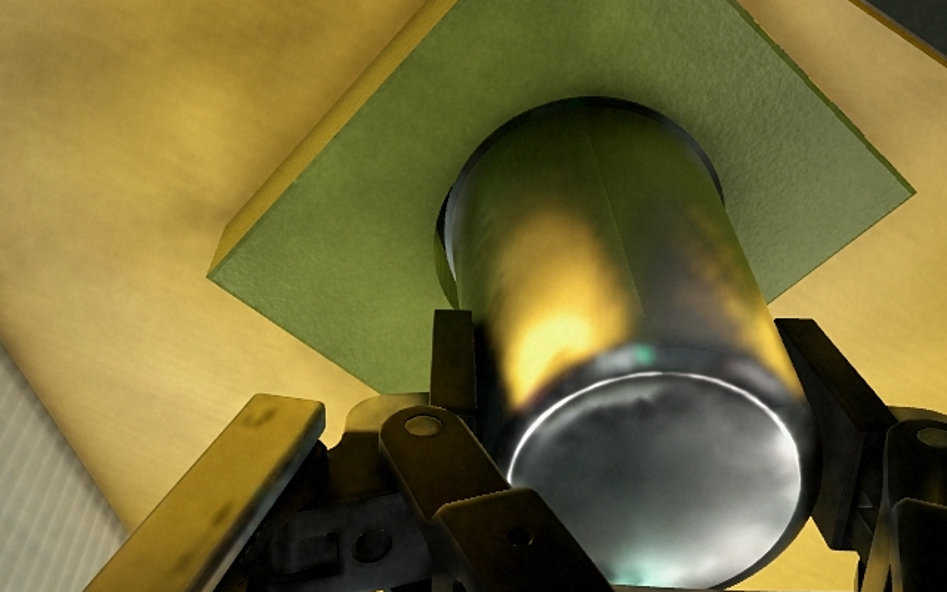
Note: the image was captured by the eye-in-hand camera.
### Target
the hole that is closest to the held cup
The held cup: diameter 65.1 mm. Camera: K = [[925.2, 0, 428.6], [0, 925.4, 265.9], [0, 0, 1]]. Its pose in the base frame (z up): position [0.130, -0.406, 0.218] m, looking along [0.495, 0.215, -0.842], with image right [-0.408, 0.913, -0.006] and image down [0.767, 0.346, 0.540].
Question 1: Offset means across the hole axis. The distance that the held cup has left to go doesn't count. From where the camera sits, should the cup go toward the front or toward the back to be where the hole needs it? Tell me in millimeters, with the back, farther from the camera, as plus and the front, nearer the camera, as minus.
+6.7 mm

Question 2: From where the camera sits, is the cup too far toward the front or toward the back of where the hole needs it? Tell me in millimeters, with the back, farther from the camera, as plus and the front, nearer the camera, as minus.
-6.7 mm

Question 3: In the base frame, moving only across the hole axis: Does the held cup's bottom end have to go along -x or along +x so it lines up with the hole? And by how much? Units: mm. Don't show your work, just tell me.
+x, 6.4 mm

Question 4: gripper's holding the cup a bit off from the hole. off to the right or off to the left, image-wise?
to the right

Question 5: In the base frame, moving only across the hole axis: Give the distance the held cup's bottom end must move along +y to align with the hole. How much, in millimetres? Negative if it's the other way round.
2.9

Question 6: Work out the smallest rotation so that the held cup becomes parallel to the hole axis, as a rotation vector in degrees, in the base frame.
[-4, 4, 0]

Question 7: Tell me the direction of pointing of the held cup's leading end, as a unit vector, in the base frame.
[0.07, 0.06, -1.00]

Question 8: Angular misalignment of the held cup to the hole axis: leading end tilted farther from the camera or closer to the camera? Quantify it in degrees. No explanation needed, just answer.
farther, 6 degrees

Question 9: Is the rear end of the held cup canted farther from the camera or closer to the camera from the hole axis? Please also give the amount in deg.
closer, 6 degrees
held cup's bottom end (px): (582, 230)
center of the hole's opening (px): (578, 247)
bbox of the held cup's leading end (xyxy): [444, 96, 723, 347]
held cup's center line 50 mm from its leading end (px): (613, 344)
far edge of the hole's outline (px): (606, 357)
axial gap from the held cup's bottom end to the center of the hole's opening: 3.6 mm
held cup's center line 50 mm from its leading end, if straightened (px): (618, 364)
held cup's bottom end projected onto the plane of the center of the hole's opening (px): (580, 222)
